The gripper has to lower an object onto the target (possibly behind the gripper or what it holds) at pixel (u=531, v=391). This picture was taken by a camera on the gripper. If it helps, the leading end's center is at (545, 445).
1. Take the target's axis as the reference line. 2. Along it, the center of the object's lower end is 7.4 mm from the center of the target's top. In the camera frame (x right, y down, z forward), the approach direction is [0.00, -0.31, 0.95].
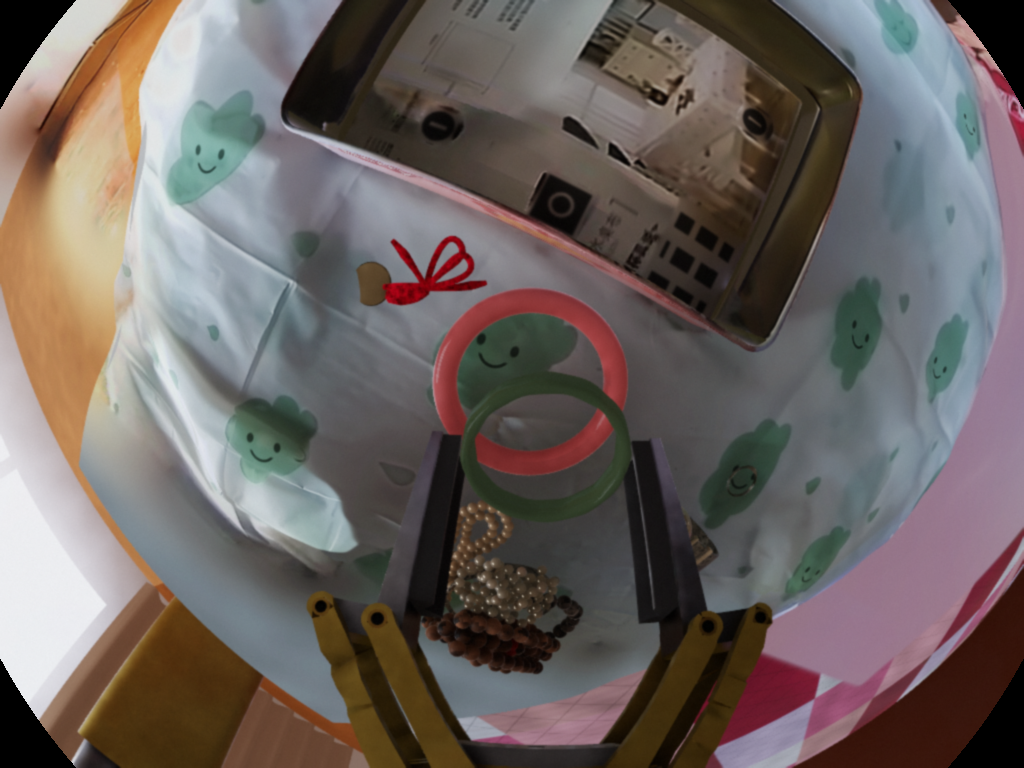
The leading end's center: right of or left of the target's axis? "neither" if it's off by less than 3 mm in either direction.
neither
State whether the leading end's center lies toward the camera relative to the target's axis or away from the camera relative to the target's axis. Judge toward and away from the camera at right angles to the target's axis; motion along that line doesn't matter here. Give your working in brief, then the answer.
Leading end at (545, 445), target at (531, 391)
Gap along the axis ≈ 7.4 mm
Pushed straight on, it lands at (544, 437)
Its miss has a component of 47.3 px away from the camera
Scale that way ≈ 2.15 px/mm
Offset = 47.3 / 2.15 = 22.0 mm
Final answer: away
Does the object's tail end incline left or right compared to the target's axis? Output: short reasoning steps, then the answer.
Leading end at (545, 445)
10 mm back along its center line: (546, 458)
If it were straight, that would be at (547, 456)
The difference has a component of 1.5 px left
At about 2.51 px/mm, that's 1.5 / 2.51 = 0.6 mm
Its tail end leans asin(0.6 / 10) = 3° that way, so its leading end points right
Final answer: left
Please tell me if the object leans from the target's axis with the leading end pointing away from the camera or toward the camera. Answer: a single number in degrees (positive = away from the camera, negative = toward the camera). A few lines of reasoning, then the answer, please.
Leading end at (545, 445)
10 mm back along its center line: (546, 458)
If it were straight, that would be at (547, 456)
The difference has a component of 2.5 px away from the camera
At about 2.18 px/mm, that's 2.5 / 2.18 = 1.1 mm
Its tail end leans asin(1.1 / 10) = 6° that way, so its leading end points toward the camera
Final answer: -6
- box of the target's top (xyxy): [434, 293, 626, 475]
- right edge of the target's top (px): (627, 376)
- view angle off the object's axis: 34°
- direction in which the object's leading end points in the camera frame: [0.04, -0.42, 0.91]
